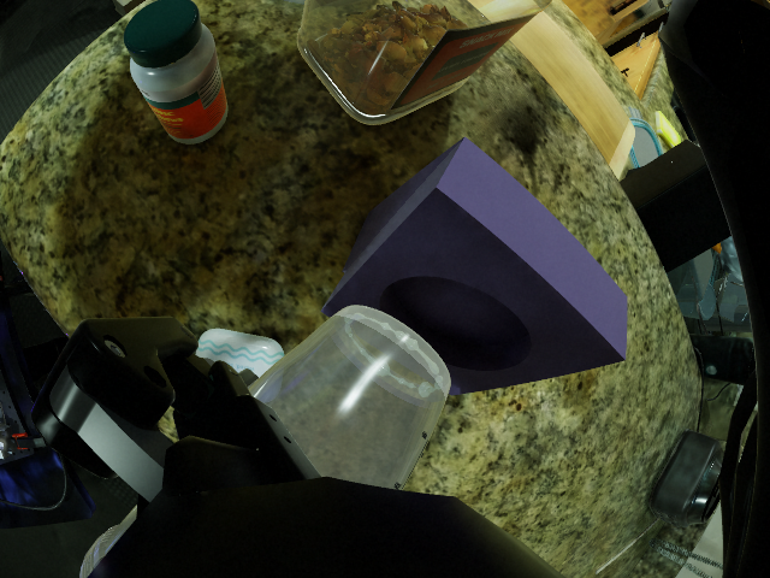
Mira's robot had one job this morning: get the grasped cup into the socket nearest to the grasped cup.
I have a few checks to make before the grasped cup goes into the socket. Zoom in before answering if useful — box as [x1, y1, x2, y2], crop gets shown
[180, 130, 580, 530]
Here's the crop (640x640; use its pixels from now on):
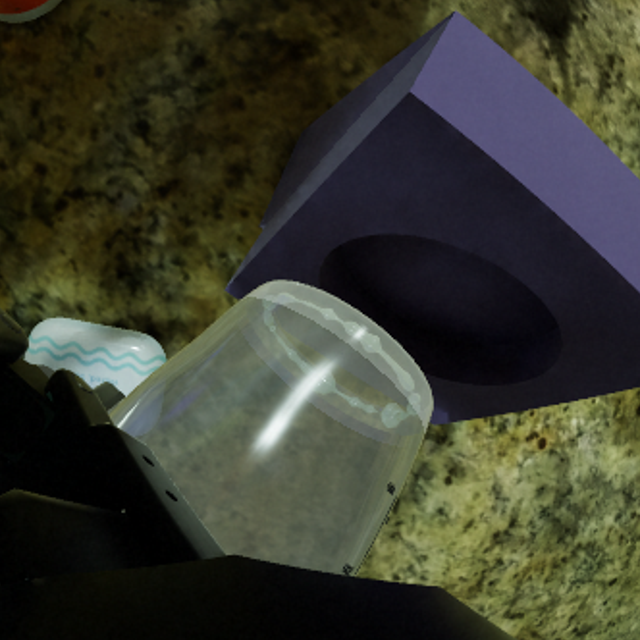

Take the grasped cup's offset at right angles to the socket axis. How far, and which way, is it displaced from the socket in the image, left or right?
21.2 mm left

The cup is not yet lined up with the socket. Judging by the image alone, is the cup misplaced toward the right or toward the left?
Toward the left

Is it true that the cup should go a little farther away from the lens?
No

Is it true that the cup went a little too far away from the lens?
Yes

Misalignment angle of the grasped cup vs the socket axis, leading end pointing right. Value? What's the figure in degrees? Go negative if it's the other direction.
11

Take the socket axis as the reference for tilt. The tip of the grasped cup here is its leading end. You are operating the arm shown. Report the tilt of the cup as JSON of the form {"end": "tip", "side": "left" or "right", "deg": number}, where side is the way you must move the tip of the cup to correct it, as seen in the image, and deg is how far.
{"end": "tip", "side": "left", "deg": 11}
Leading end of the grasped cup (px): (346, 350)
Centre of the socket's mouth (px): (435, 321)
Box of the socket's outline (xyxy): [318, 234, 562, 385]
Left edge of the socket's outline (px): (318, 271)
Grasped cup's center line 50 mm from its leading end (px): (248, 475)
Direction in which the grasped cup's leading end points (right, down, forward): [0.58, -0.67, 0.47]
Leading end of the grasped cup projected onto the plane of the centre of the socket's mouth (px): (357, 325)
